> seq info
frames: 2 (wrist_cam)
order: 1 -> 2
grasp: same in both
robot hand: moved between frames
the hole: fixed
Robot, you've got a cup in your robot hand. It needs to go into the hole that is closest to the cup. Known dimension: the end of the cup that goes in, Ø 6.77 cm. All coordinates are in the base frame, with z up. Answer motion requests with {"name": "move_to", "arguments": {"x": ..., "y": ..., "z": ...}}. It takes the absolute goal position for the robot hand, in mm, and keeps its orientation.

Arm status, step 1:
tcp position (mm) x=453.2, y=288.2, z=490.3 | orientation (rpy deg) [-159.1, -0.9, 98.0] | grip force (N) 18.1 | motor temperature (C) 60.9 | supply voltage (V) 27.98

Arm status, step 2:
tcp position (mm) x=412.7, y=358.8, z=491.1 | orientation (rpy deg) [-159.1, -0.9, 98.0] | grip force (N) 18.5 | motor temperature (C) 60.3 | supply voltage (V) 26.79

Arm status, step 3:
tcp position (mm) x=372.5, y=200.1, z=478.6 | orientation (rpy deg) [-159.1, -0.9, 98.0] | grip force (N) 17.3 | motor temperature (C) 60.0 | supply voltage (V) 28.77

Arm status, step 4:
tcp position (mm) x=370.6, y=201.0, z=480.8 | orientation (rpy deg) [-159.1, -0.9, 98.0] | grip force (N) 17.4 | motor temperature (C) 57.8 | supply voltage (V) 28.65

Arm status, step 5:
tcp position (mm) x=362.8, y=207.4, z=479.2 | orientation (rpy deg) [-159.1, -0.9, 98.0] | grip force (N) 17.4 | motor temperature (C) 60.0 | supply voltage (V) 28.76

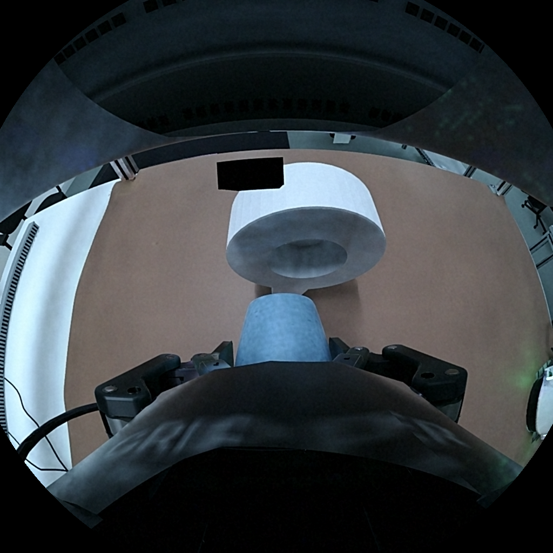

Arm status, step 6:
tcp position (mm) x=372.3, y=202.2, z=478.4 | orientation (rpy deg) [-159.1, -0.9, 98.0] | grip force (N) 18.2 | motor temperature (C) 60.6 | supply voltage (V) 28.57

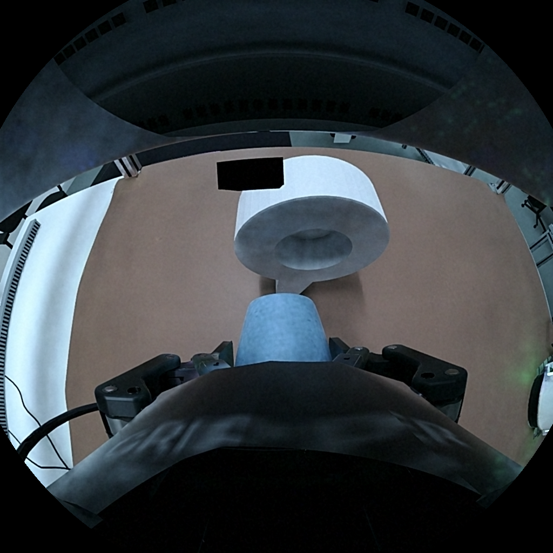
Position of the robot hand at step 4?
x=370.6, y=201.0, z=480.8
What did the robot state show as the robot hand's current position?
x=372.3, y=202.2, z=478.4
